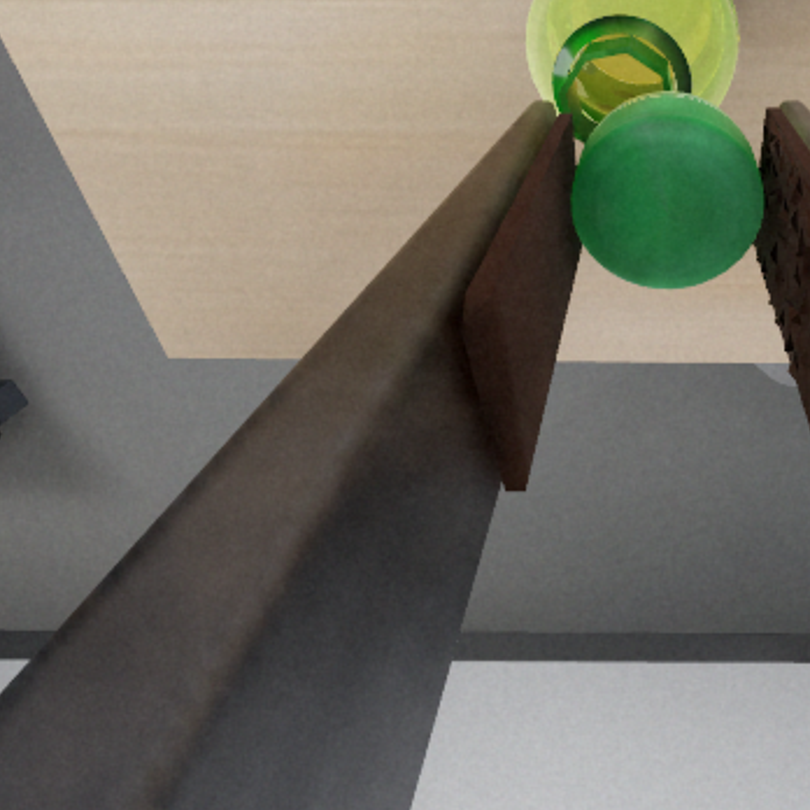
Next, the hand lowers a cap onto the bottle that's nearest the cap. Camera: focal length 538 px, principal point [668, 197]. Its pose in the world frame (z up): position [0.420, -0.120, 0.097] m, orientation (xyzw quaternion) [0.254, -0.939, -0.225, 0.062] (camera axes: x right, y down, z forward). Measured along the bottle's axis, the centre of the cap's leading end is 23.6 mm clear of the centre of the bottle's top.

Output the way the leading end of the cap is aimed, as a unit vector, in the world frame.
[0.00, 0.02, -1.00]
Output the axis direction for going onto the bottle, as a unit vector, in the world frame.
[0.00, 0.00, -1.00]
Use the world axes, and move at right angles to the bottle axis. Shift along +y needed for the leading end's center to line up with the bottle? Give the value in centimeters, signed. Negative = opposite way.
0.10
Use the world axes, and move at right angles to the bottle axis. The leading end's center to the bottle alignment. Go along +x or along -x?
+x
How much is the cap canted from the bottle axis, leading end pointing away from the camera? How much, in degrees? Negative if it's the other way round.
0.9
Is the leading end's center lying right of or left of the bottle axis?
right
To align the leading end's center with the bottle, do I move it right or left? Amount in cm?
1.09 cm left
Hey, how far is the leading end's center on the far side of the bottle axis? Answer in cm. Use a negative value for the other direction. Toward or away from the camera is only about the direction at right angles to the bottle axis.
0.34
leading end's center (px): [667, 173]
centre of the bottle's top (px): [617, 105]
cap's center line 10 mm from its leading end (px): [667, 198]
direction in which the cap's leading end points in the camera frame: [-0.01, -0.44, 0.90]
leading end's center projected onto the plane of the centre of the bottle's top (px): [667, 127]
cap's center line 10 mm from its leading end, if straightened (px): [667, 199]
